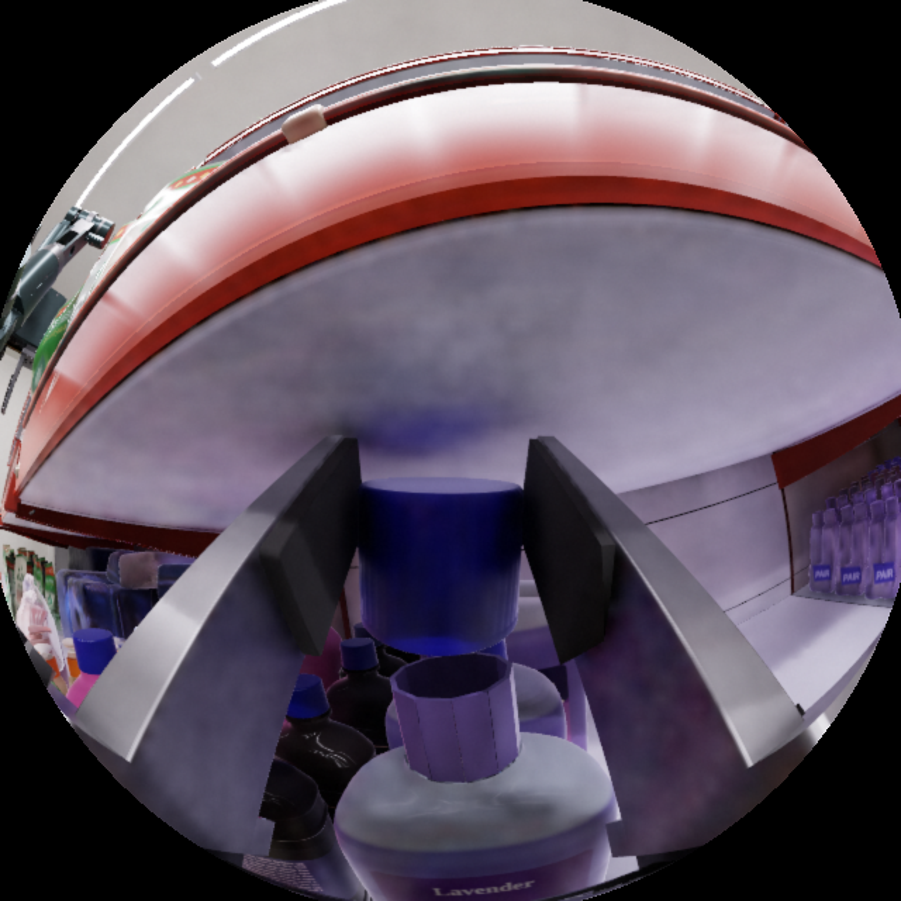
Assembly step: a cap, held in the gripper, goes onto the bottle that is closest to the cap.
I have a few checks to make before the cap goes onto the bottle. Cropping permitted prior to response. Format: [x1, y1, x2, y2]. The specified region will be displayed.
[310, 380, 630, 700]
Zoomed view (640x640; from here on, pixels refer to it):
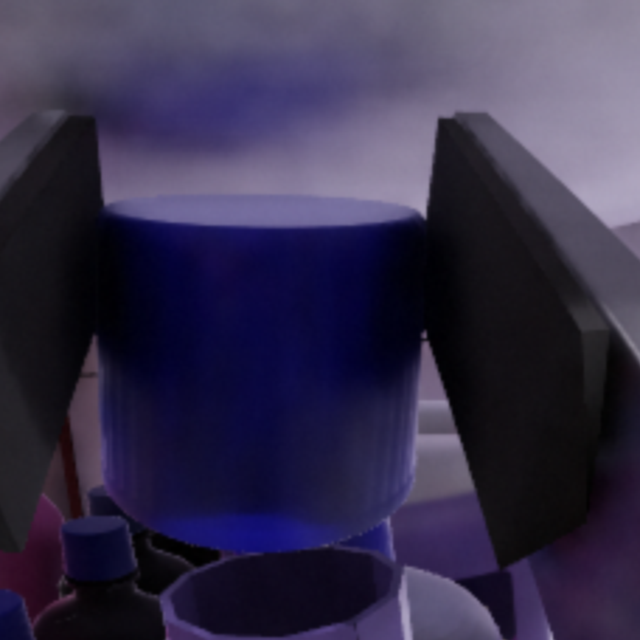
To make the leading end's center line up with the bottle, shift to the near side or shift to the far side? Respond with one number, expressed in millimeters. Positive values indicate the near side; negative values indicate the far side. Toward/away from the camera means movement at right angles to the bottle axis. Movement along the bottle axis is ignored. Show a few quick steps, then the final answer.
Leading end at [258, 464], bottle at [280, 587]
Gap along the axis ≈ 19.0 mm
Pushed straight on, it lands at [277, 596]
Its miss has a component of 9.2 px to the near side
Scale that way ≈ 2.86 px/mm
Offset = 9.2 / 2.86 = 3.2 mm
Answer: -3.2
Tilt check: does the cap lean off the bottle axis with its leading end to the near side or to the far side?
Far side
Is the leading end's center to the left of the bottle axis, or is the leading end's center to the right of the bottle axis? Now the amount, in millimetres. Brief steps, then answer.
Leading end at [258, 464], bottle at [280, 587]
Gap along the axis ≈ 19.0 mm
Pushed straight on, it lands at [277, 596]
Its miss has a component of 4.2 px left
Scale that way ≈ 7.58 px/mm
Offset = 4.2 / 7.58 = 0.6 mm
Answer: Left, 0.6 mm
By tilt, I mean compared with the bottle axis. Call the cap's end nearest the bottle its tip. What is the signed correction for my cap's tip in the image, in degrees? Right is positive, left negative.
7°
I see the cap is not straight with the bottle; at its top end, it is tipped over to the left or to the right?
It is tipped to the right.
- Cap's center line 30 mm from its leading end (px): [260, 232]
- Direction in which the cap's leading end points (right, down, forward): [-0.02, 1.00, 0.00]
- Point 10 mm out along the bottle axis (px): [270, 521]
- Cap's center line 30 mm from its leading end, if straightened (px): [228, 233]
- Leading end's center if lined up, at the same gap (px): [261, 458]
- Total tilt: 18°
